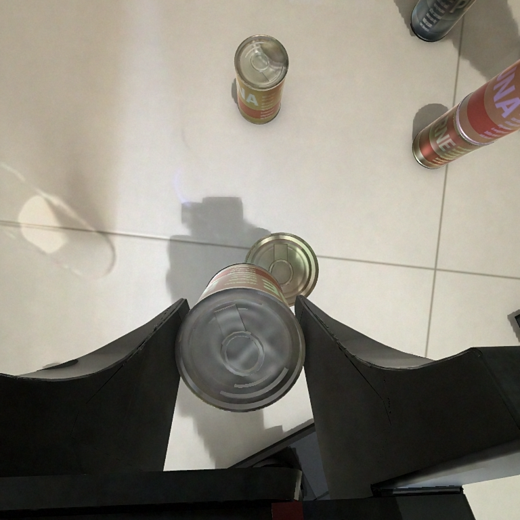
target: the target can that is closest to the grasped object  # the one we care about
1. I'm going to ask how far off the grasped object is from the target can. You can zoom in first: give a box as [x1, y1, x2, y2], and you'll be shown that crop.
[110, 180, 390, 460]
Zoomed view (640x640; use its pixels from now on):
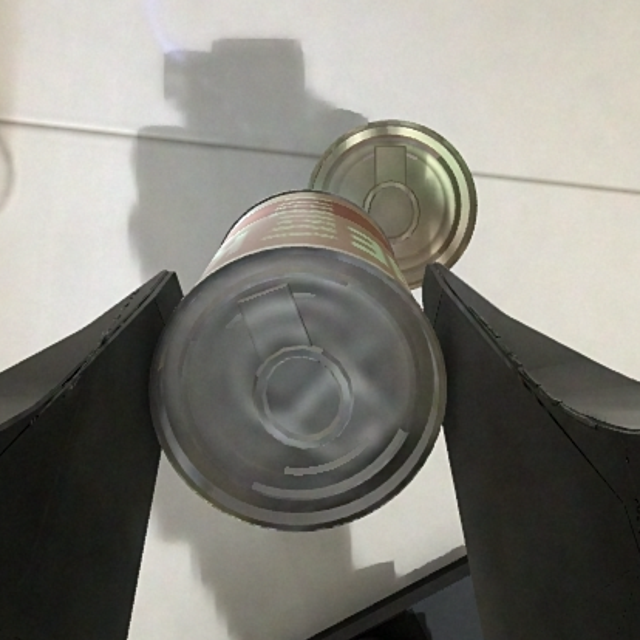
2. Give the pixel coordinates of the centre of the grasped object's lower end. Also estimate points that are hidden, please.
(306, 279)
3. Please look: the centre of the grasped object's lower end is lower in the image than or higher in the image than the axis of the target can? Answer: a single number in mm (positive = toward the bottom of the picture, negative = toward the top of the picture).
21
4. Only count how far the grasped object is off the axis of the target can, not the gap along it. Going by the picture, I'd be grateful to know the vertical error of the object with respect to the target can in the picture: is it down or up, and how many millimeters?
Down, 21 mm
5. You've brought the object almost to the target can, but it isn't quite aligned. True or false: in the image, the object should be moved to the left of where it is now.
False
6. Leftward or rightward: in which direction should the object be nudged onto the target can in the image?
Rightward
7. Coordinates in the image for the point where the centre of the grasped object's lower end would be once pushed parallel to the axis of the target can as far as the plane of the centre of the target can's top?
(306, 274)
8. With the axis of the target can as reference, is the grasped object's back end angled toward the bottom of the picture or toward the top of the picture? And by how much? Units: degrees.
6.3° down
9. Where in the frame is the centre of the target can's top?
(391, 206)
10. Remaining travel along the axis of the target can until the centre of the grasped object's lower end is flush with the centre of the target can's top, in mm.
Unclear when looking along the axis: roughly 0 to 21 mm. A look from the side would help.
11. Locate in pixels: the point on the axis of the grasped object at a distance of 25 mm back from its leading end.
(304, 303)
